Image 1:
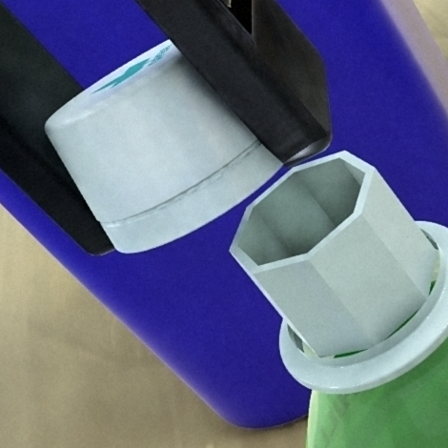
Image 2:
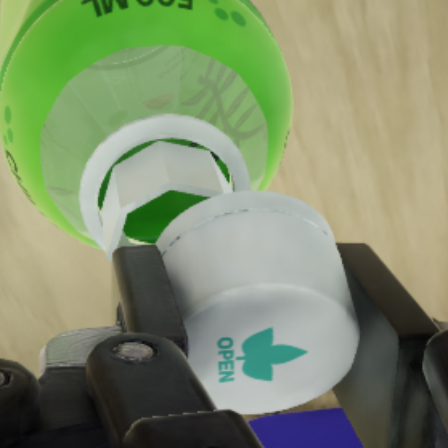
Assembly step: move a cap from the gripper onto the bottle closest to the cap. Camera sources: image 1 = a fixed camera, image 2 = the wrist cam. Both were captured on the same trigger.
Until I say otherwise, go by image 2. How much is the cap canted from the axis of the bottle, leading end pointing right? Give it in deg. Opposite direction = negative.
5.2
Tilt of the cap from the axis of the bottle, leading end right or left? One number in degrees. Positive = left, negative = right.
-5.2
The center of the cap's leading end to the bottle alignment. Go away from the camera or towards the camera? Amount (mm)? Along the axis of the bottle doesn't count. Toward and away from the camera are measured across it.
0 mm
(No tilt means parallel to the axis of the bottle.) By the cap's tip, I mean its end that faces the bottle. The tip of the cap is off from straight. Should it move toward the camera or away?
away
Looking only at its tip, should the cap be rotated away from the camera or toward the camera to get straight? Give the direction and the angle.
Away from the camera, 13.2°
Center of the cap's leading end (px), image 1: (204, 195)
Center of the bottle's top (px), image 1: (300, 209)
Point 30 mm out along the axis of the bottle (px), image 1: (180, 53)
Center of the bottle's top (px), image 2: (177, 245)
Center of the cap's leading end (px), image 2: (241, 259)
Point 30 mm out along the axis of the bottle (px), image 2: (201, 344)
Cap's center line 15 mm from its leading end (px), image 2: (255, 327)
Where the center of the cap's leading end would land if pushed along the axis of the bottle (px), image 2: (231, 228)
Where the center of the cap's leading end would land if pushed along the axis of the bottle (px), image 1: (246, 247)
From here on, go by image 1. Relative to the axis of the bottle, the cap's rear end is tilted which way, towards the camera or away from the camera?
Away
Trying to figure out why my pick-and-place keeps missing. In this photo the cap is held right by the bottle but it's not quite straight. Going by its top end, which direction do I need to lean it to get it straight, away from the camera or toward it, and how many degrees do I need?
Toward the camera, 12.4°
